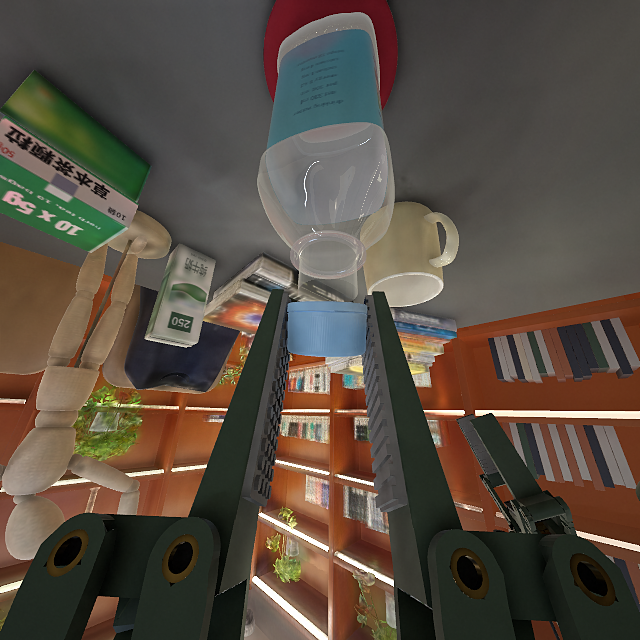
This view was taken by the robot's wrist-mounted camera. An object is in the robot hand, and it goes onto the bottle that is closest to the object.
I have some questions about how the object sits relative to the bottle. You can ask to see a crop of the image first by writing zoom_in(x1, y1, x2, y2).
zoom_in(230, 200, 430, 400)
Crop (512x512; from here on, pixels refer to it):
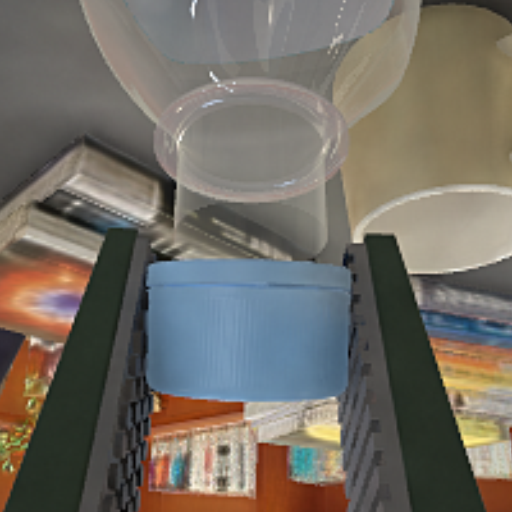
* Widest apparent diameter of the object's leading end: 204 px
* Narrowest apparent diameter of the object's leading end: 18 px
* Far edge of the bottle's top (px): (250, 204)
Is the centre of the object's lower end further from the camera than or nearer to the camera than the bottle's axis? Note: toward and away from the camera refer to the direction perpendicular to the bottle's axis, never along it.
Nearer
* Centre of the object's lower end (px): (249, 268)
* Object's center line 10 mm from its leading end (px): (247, 333)
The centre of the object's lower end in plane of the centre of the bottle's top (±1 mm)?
No
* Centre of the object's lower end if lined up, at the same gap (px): (249, 274)
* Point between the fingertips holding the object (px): (248, 294)
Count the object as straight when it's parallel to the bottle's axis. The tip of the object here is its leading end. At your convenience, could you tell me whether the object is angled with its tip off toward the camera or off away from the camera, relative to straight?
Toward
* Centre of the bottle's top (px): (250, 153)
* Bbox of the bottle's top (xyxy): [153, 84, 349, 204]
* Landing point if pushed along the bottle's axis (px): (250, 145)
